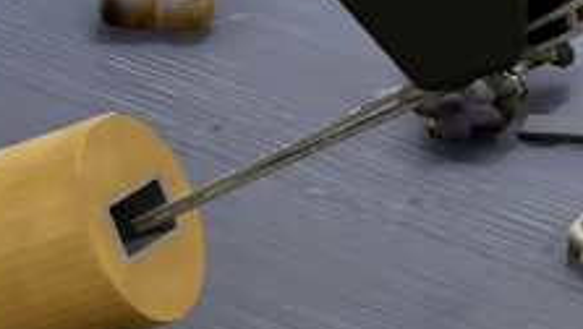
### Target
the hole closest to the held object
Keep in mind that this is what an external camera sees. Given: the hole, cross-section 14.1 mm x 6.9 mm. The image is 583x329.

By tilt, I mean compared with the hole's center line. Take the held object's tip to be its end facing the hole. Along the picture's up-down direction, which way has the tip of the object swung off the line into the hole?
Downward

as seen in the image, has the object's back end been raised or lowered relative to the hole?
it's been raised.

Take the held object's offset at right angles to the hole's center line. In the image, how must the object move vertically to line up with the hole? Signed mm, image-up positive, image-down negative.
+0.7 mm

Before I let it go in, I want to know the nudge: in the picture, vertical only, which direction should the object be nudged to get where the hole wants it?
Up

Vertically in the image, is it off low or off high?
Low

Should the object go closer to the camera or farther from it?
Farther
